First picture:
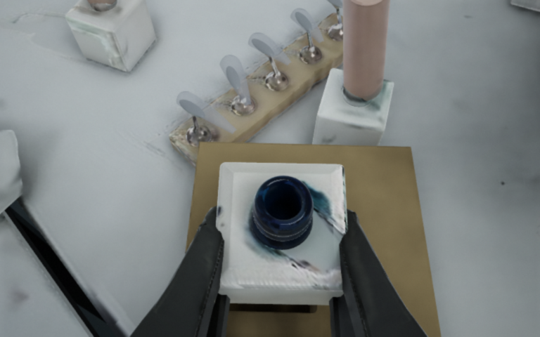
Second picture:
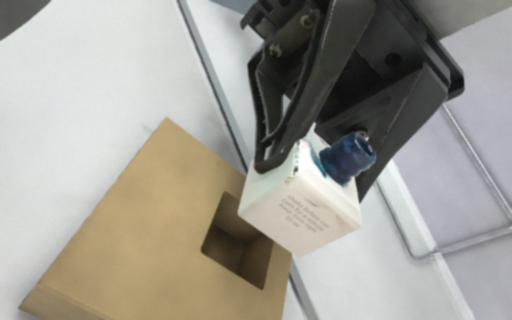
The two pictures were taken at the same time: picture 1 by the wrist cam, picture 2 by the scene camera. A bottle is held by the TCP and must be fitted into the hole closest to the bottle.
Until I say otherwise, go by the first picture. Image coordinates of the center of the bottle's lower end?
[279, 250]
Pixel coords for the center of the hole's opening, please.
[268, 263]
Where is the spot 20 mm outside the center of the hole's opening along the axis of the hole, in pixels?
[268, 241]
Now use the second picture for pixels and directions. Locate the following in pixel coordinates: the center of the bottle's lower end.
[273, 208]
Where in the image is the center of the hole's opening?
[242, 238]
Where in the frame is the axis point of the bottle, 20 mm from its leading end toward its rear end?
[313, 181]
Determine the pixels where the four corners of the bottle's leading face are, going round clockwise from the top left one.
[249, 160], [302, 201], [299, 261], [235, 215]
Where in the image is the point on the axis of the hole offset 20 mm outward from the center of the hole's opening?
[275, 220]
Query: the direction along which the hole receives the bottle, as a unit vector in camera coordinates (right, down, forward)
[-0.63, 0.47, 0.62]
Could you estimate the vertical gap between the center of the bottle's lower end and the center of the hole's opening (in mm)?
21.6
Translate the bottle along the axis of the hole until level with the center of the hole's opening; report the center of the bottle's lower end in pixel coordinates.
[238, 227]
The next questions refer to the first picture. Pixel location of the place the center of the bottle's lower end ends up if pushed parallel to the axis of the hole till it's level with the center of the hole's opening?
[277, 273]
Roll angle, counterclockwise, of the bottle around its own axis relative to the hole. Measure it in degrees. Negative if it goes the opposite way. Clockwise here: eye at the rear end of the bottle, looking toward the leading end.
0
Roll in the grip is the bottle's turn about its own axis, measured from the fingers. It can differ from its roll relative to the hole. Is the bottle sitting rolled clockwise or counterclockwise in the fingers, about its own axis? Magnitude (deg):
0 degrees
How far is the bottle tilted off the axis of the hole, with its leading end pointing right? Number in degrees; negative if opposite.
0
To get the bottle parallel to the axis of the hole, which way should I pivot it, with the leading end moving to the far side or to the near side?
near side
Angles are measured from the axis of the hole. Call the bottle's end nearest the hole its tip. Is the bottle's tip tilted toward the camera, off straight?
No.
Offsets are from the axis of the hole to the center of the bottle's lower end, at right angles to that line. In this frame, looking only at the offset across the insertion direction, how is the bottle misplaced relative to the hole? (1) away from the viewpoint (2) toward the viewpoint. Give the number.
2
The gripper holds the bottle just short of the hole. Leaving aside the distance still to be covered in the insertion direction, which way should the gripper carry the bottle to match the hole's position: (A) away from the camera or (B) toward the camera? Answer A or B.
A
